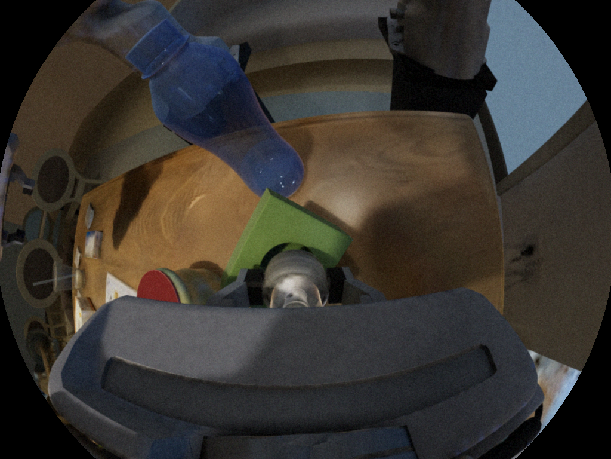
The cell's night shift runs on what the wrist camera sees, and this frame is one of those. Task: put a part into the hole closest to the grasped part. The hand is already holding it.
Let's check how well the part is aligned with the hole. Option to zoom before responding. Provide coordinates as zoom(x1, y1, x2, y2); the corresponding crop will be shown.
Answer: zoom(250, 200, 360, 310)
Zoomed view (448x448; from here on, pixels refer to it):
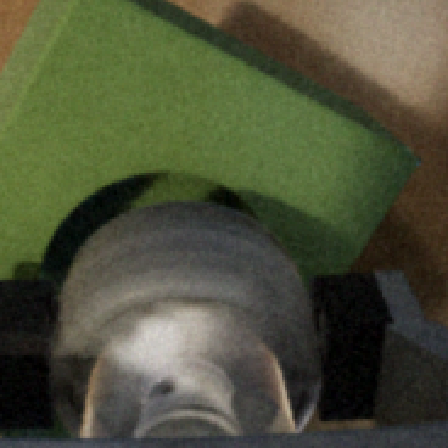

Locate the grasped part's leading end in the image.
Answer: (183, 306)

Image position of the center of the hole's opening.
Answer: (157, 279)

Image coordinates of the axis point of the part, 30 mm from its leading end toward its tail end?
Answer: (187, 424)

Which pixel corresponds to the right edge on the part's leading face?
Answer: (299, 273)

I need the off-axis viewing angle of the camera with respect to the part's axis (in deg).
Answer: 33°

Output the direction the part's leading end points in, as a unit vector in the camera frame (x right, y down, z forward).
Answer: [-0.06, -0.35, 0.93]

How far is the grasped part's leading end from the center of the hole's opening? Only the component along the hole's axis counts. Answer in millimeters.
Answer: 13.0 mm

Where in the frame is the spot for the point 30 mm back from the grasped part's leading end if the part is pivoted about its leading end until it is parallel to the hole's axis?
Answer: (230, 421)

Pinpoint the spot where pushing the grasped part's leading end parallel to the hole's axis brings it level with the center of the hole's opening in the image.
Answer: (167, 267)

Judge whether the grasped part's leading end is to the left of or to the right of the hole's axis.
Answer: Right

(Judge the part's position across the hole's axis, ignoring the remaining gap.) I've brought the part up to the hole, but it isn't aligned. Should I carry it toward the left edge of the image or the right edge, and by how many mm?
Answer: The left edge, 2.4 mm

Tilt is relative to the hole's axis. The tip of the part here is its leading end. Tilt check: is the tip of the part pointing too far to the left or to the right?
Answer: right

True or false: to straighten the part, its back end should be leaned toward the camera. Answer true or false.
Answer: false
